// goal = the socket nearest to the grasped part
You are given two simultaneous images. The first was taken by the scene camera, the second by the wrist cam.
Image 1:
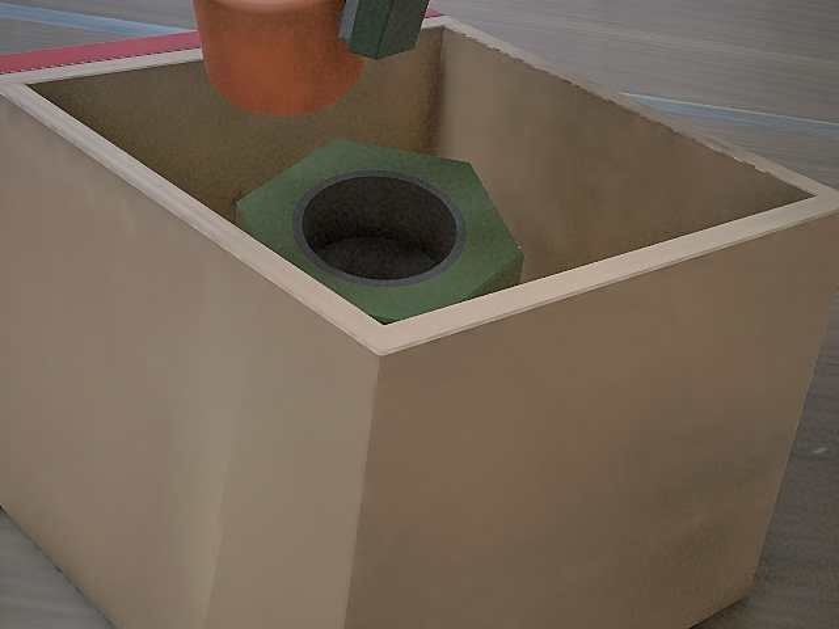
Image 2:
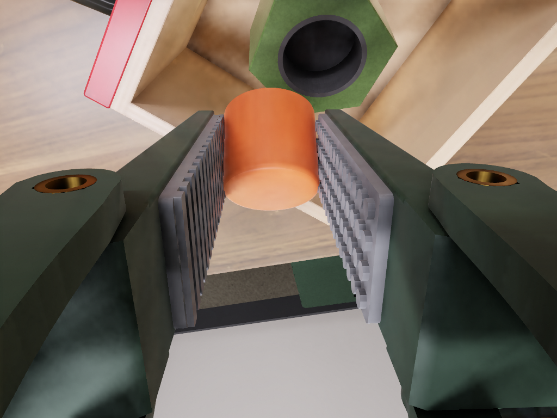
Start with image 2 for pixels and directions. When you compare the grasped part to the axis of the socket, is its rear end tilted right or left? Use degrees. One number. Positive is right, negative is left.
-2
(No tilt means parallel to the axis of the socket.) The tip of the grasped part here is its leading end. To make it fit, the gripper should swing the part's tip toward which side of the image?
Left
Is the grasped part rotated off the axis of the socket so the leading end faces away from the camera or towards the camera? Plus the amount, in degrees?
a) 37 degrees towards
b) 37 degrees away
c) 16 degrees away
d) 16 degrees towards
d
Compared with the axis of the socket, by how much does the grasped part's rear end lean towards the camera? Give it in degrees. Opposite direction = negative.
-16
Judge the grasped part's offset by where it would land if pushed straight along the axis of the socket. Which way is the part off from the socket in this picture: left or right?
left
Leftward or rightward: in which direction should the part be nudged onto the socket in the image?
Rightward
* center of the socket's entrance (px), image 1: (379, 226)
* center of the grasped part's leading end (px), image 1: (285, 51)
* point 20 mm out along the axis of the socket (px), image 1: (387, 139)
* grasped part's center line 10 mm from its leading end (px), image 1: (280, 10)
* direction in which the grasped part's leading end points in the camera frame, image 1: [0.00, 0.50, 0.86]
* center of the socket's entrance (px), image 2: (322, 59)
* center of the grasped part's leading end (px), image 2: (269, 117)
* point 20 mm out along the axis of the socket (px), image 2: (327, 92)
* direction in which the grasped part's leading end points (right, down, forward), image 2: [-0.03, -0.91, 0.41]
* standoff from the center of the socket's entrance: 32.3 mm
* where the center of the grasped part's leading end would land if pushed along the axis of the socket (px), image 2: (268, 60)
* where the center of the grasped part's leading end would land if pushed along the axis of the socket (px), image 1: (281, 198)
